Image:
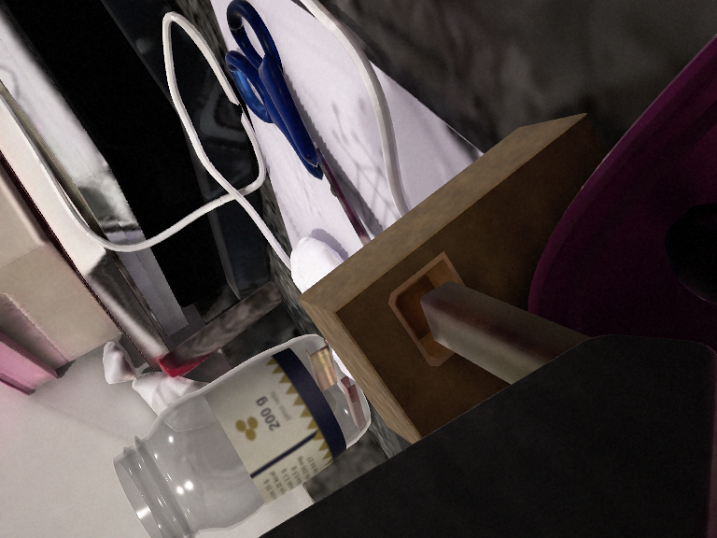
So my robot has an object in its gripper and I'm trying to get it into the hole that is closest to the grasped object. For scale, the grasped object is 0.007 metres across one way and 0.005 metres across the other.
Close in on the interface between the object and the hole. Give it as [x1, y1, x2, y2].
[250, 100, 640, 490]
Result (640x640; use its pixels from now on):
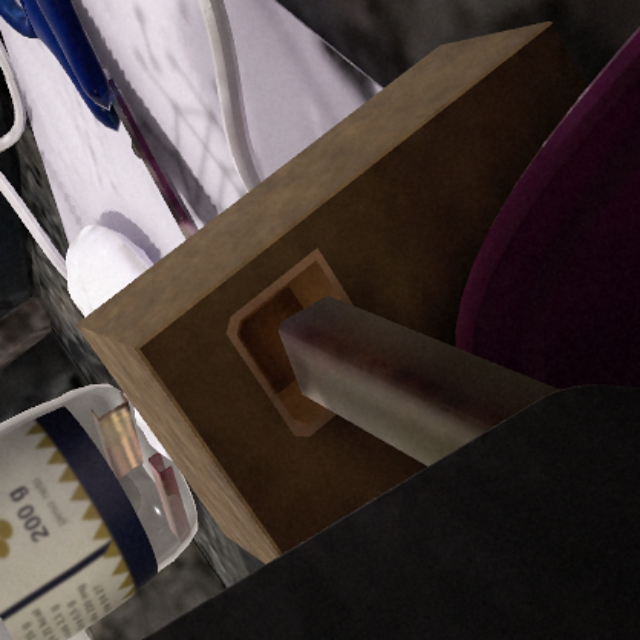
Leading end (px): [315, 347]
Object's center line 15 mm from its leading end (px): [431, 404]
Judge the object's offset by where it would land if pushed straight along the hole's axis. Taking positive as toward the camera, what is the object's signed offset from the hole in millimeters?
+7 mm
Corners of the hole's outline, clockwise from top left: [231, 327], [316, 259], [382, 364], [301, 432]
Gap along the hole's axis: 14 mm
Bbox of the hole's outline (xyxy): [231, 259, 382, 432]
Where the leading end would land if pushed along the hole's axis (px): [245, 328]
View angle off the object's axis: 35°
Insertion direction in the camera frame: [-0.35, -0.07, 0.93]
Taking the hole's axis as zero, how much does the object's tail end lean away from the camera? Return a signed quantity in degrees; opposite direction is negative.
6
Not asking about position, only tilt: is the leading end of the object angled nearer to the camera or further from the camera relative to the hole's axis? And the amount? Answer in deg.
6° nearer
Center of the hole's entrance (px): [308, 346]
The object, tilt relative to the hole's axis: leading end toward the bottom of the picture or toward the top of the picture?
Up
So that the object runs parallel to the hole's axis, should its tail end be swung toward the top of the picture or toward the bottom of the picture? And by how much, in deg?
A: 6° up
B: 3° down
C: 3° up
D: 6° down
A
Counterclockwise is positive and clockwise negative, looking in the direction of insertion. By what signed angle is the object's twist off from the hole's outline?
-9°
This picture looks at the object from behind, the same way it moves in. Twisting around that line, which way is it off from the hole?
Clockwise.
